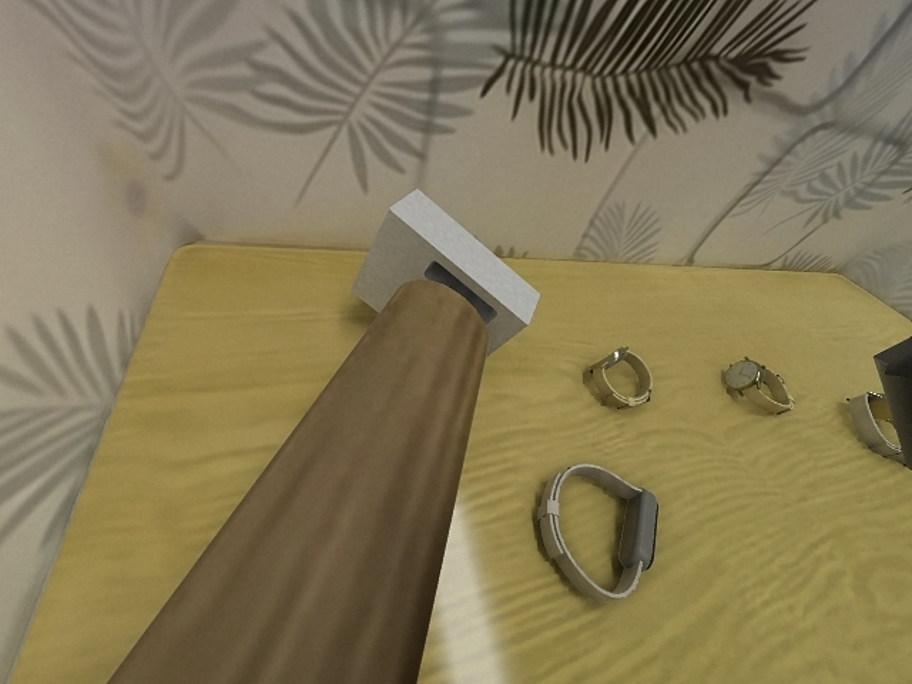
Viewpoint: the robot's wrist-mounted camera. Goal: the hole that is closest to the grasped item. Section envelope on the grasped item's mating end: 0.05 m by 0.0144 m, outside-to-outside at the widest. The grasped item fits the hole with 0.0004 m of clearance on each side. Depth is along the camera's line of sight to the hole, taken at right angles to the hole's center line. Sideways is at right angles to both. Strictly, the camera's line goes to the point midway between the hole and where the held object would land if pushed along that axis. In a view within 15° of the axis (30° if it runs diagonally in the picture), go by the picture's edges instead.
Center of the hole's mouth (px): x=460, y=294
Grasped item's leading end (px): x=450, y=300
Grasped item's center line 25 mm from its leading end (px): x=439, y=326
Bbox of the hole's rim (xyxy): [422, 258, 499, 326]
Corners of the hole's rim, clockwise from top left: x=433, y=258, x=499, y=313, x=485, y=326, x=422, y=274
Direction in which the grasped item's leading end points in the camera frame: [0.20, -0.58, 0.79]
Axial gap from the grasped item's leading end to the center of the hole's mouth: 26.5 mm
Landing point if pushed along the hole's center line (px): x=468, y=275
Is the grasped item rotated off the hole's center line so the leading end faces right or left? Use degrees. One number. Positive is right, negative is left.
-6.1
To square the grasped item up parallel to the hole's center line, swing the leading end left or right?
Right
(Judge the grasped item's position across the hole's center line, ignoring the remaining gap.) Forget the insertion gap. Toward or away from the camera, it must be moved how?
Away from the camera
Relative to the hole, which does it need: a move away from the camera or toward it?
away
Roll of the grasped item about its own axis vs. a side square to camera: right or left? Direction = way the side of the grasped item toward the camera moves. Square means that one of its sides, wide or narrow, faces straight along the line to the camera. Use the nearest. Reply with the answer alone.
Right
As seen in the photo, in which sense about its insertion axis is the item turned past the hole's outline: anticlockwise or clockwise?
anticlockwise
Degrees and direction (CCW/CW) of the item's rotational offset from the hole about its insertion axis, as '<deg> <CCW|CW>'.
2.1 CCW
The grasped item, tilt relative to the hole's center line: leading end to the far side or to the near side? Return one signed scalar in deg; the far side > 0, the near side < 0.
+10.0
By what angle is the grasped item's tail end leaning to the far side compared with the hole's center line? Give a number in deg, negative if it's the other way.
-10.0
